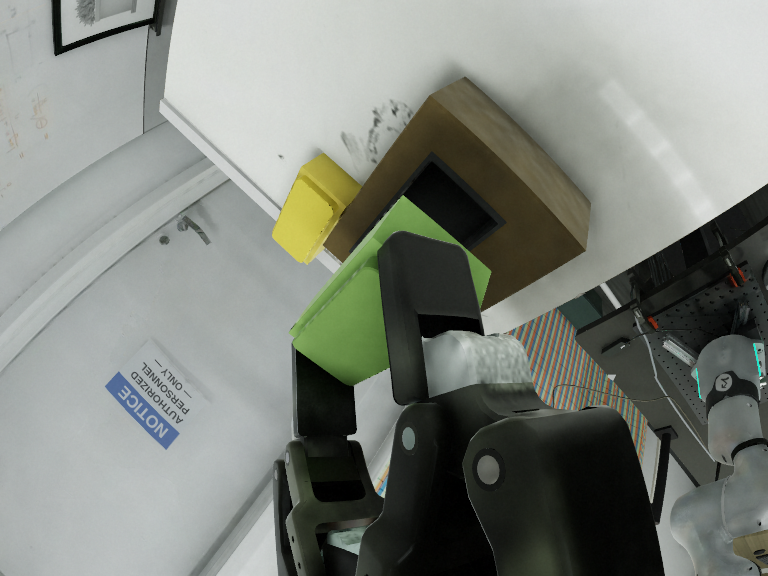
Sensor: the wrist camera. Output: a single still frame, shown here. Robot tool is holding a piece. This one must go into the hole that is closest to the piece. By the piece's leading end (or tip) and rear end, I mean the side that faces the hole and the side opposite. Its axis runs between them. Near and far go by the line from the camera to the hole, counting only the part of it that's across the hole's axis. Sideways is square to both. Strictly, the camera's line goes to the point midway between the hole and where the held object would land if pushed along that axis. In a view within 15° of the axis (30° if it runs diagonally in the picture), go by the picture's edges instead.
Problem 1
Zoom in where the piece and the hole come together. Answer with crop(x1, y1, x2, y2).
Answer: crop(170, 40, 550, 420)
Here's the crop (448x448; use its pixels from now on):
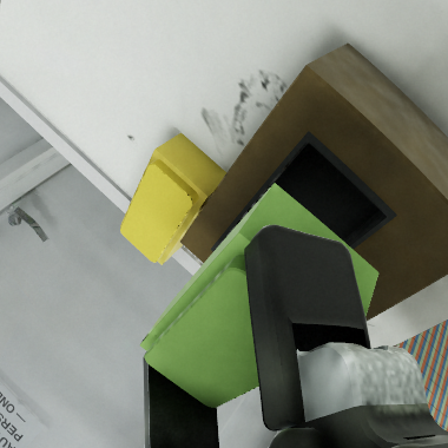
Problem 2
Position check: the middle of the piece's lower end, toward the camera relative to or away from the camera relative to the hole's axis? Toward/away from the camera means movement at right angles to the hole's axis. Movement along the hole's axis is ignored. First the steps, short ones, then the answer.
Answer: Leading end at [257, 290], hole at [289, 234]
Gap along the axis ≈ 34.6 mm
Pushed straight in, it lands at [307, 224]
Its miss has a component of 18.0 px toward the camera
Scale that way ≈ 2.21 px/mm
Offset = 18.0 / 2.21 = 8.1 mm
=> toward
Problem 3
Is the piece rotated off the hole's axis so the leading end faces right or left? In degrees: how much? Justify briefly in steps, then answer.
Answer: Leading end at [257, 290]
20 mm back along its center line: [226, 343]
If it were straight, that would be at [218, 340]
The difference has a component of 7.9 px right
At about 4.02 px/mm, that's 7.9 / 4.02 = 2.0 mm
Its rear end leans asin(2.0 / 20) = 6° that way, so its leading end points left
=> 6° left
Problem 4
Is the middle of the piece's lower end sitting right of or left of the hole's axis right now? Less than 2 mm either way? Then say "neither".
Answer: right
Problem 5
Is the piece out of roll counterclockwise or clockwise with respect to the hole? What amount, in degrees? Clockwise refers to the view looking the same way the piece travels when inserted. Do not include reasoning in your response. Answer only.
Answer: 1° clockwise
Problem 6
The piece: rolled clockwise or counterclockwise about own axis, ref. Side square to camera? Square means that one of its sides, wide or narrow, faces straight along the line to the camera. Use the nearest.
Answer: clockwise
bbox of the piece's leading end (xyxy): [170, 182, 379, 359]
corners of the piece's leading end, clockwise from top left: [274, 182], [379, 272], [245, 359], [170, 302]
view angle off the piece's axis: 50°
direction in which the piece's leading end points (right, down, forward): [0.39, -0.67, 0.64]
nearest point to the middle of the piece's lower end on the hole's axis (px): [238, 298]
